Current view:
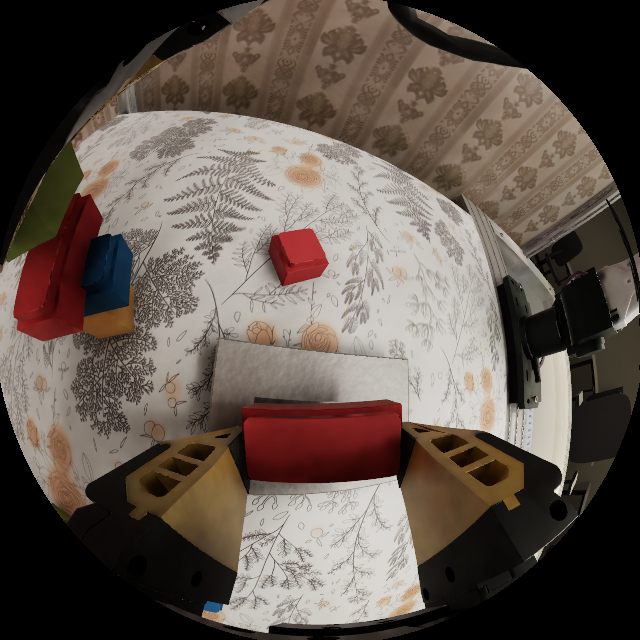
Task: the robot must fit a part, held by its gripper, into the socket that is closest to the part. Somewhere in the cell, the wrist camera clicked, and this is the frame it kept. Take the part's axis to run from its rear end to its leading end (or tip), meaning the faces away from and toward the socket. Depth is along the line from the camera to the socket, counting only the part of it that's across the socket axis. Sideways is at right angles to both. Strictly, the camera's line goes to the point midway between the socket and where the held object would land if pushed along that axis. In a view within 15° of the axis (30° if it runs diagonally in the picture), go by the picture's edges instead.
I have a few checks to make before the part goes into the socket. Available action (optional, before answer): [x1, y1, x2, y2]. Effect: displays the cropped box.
[230, 330, 450, 550]
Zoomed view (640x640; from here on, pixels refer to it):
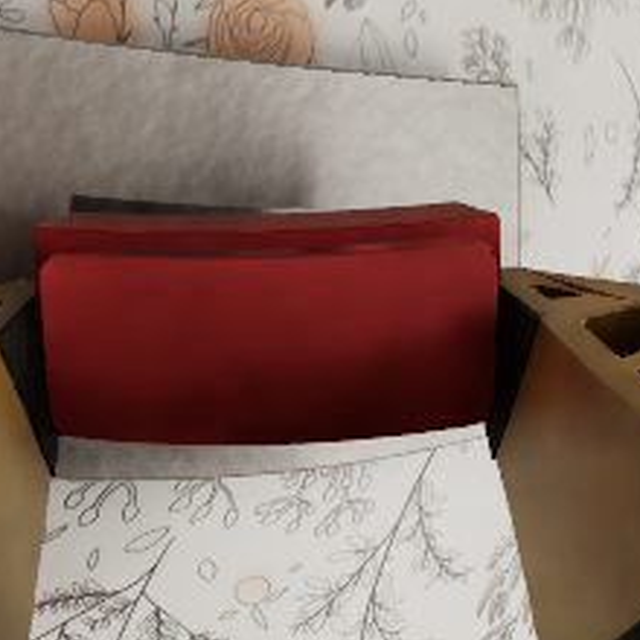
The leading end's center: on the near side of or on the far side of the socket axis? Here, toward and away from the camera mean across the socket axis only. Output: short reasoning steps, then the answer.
Leading end at [268, 307], socket at [244, 293]
Gap along the axis ≈ 16.1 mm
Pushed straight in, it lands at [239, 293]
Its miss has a component of 4.4 px to the near side
Scale that way ≈ 5.14 px/mm
Offset = 4.4 / 5.14 = 0.9 mm
Answer: Near side
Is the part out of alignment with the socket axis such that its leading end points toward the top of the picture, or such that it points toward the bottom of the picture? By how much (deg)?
13° up
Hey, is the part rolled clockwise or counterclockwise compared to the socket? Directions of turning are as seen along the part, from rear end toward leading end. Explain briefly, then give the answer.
Across its leading end, its midline runs from [74, 304] to [462, 292]
Matched to the socket, that would run from [74, 288] to [461, 308]
So it's rolled about 5° counterclockwise
Answer: Counterclockwise
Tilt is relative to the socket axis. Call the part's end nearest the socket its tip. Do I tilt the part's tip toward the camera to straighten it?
Yes.
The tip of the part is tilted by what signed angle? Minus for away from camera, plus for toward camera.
-14°
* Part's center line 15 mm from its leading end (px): [269, 334]
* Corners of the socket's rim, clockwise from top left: [71, 194], [401, 209], [395, 364], [62, 373]
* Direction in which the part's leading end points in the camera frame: [0.00, 0.25, 0.97]
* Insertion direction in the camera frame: [-0.32, 0.31, 0.90]
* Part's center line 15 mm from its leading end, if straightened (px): [303, 325]
